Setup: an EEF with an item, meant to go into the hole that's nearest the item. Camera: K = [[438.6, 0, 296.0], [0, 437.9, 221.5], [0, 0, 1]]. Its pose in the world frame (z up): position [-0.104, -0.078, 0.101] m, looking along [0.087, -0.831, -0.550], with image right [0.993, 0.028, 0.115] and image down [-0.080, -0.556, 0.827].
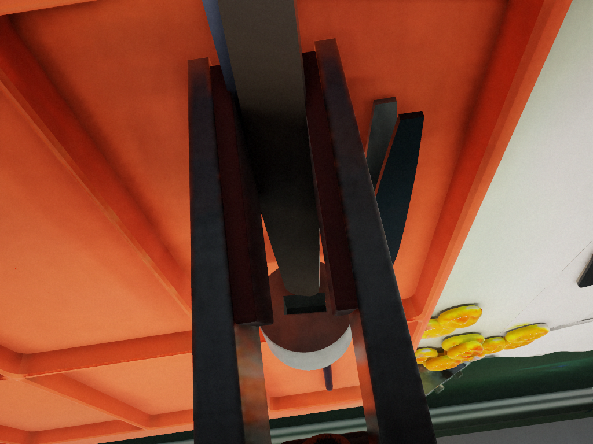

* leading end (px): (303, 290)
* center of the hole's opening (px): (304, 303)
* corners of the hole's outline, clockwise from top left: (283, 295), (324, 292), (326, 311), (284, 315)
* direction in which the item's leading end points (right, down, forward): [0.09, 0.55, 0.83]
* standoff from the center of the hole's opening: 10 mm
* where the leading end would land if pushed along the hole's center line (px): (306, 303)
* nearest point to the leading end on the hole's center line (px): (302, 290)
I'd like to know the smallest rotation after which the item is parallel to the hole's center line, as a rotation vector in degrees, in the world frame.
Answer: [0, 0, 0]
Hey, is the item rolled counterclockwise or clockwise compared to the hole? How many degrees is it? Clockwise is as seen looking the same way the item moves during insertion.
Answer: clockwise, 11°
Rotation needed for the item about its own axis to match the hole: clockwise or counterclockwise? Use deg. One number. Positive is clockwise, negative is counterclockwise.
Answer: -11
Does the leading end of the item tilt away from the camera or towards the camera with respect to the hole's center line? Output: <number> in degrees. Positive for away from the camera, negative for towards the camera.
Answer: 0
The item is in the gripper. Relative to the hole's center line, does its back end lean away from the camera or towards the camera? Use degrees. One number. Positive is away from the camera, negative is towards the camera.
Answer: 0
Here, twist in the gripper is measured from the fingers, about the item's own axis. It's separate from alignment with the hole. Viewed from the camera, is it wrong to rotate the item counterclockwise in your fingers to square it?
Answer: No
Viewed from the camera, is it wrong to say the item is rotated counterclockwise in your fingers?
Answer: Yes
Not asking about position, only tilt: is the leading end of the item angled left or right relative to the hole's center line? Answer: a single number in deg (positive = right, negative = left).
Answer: 0
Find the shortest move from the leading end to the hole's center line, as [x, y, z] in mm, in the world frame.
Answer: [-0.5, -0.1, 0.0]
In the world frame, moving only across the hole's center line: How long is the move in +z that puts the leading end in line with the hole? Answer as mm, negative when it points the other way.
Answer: 0
